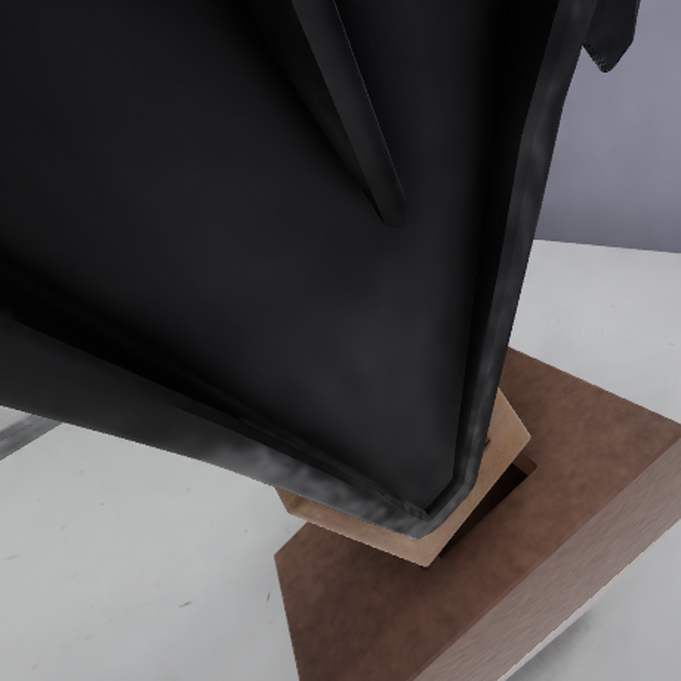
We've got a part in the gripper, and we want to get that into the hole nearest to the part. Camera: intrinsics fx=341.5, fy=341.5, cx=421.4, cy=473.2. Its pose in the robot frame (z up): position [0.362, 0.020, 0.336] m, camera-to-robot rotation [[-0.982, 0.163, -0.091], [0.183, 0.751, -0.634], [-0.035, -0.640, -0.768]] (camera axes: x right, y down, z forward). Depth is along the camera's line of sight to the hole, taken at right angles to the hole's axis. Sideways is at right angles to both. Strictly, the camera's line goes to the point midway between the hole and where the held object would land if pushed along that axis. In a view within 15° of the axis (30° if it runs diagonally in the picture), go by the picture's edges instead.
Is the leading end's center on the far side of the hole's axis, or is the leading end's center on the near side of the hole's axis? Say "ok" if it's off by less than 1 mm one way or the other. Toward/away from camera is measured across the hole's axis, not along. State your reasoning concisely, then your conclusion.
Leading end at [431, 465], hole at [441, 476]
Gap along the axis ≈ 8.8 mm
Pushed straight in, it lands at [451, 484]
Its miss has a component of 12.4 px to the near side
Scale that way ≈ 3.27 px/mm
Offset = 12.4 / 3.27 = 3.8 mm
So: near side
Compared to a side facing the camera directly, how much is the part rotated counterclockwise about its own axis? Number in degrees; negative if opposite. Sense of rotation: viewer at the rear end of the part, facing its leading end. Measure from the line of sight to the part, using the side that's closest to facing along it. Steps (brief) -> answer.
Across its leading end, its midline runs from [386, 521] to [476, 408]
Square to the camera, that would run from [386, 521] to [476, 409]
So it's rolled about 0°
So: 0
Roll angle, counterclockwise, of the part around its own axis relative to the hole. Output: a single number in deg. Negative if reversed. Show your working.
Across its leading end, its midline runs from [386, 521] to [476, 408]
Matched to the hole, that would run from [382, 516] to [482, 412]
So it's rolled about 7° counterclockwise
So: 7
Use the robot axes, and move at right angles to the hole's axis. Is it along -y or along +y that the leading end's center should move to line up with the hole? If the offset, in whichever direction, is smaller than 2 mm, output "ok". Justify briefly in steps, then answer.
Move toward the bottom of the picture ≈ 0.3 mm, along [0.79, 0.40, -0.47]
Move to the far side ≈ 3.8 mm, along [0.34, -0.92, -0.21]
y: 0.3 × 0.4 + 3.8 × -0.92 = -3.4 mm
So: -y
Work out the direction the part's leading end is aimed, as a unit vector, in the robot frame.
[-0.54, -0.05, -0.84]
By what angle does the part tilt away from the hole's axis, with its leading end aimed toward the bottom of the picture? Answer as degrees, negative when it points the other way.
-3
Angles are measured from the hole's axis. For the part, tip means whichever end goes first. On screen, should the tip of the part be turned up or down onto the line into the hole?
down
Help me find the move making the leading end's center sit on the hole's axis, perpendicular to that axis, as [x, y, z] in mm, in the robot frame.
[1.5, -3.4, -0.9]
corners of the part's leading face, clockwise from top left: [434, 387], [533, 437], [427, 569], [356, 486]
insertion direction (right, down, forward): [0.53, 0.47, 0.71]
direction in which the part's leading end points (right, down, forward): [0.55, 0.41, 0.73]
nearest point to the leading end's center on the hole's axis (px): [421, 458]
